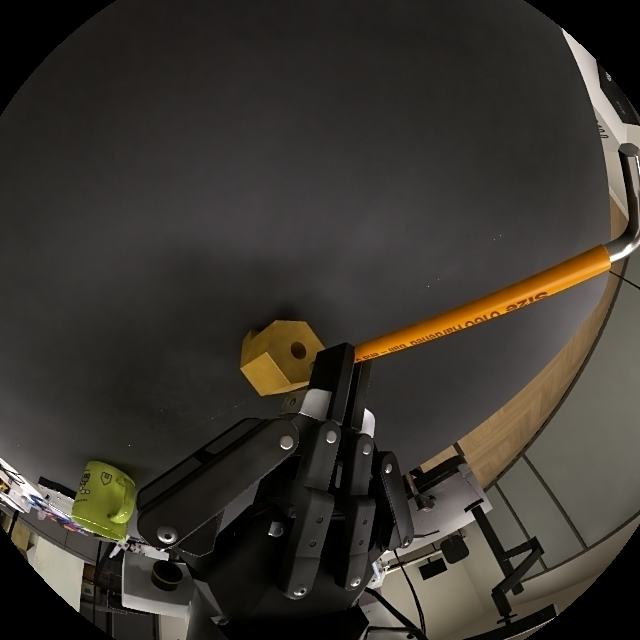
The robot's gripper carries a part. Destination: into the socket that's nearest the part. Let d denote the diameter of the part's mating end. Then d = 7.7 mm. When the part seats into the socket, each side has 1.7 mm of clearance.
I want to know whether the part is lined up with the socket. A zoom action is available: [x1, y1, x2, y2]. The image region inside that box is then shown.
[250, 320, 360, 430]
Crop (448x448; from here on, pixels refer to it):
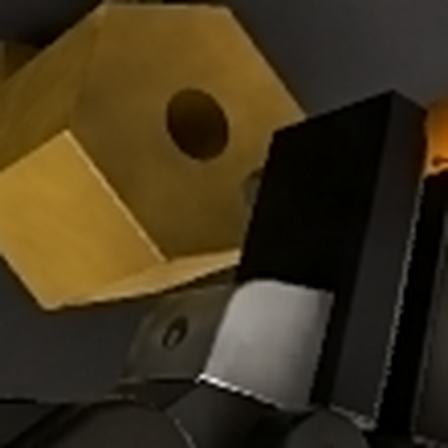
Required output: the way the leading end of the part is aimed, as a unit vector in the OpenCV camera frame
[-0.62, 0.32, 0.72]
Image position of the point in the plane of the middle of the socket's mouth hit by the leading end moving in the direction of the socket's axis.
[223, 207]
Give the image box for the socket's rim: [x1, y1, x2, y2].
[165, 88, 229, 161]
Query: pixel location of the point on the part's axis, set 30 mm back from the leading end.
[411, 145]
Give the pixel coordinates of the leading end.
[255, 193]
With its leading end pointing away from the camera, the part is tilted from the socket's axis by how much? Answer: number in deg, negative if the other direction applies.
4
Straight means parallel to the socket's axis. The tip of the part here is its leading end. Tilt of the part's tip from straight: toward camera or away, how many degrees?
Away, 4°
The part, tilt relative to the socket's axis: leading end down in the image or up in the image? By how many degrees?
up, 4 degrees
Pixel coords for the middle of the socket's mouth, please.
[198, 124]
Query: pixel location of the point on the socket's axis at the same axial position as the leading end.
[228, 107]
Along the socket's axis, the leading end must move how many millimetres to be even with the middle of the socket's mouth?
7.4 mm
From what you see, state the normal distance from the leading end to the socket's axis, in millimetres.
12.5 mm
